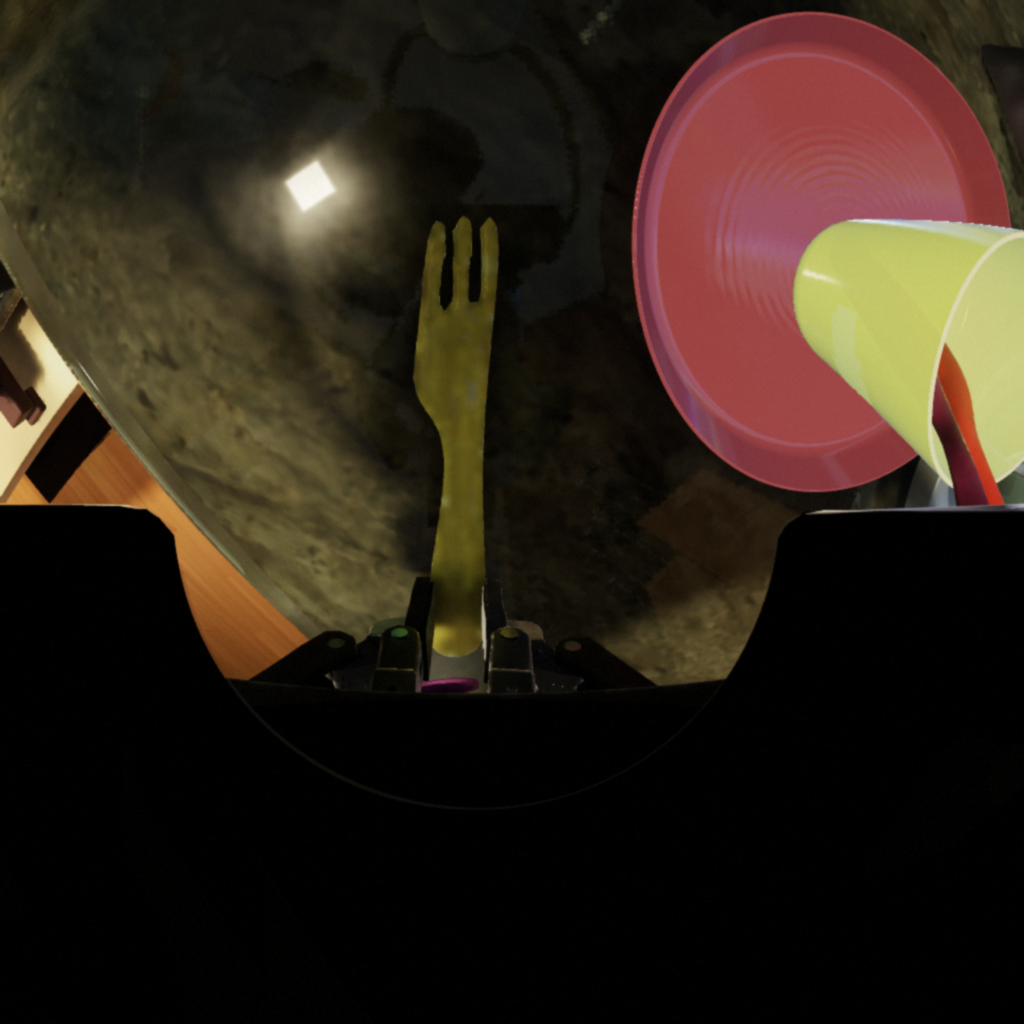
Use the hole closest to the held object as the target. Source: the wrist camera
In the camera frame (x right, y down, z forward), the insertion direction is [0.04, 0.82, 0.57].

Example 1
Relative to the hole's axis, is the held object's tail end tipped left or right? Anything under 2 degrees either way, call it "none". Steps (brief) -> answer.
Leading end at (456, 655)
50 mm back along its center line: (454, 557)
If it were straight, that would be at (439, 565)
The difference has a component of 16.4 px right
At about 2.82 px/mm, that's 16.4 / 2.82 = 5.8 mm
Its tail end leans asin(5.8 / 50) = 7° that way, so its leading end points left
=> right

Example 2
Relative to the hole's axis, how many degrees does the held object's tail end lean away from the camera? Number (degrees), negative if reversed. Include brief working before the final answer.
If it were straight, the held object would be seen about 40° from end-on
It's seen about 44° from end-on
Its tail end leans 44 - 40 = 4° away from the camera, so its leading end points toward the camera
=> 4

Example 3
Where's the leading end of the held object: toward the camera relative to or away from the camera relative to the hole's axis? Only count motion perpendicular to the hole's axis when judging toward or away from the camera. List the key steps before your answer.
Leading end at (456, 655), hole at (442, 688)
Gap along the axis ≈ 15.7 mm
Pushed straight in, it lands at (460, 677)
Its miss has a component of 6.6 px away from the camera
Scale that way ≈ 1.81 px/mm
Offset = 6.6 / 1.81 = 3.6 mm
=> away

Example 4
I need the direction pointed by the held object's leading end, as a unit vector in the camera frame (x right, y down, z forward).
[-0.05, 0.87, 0.49]

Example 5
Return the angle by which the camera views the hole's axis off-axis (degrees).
36 degrees
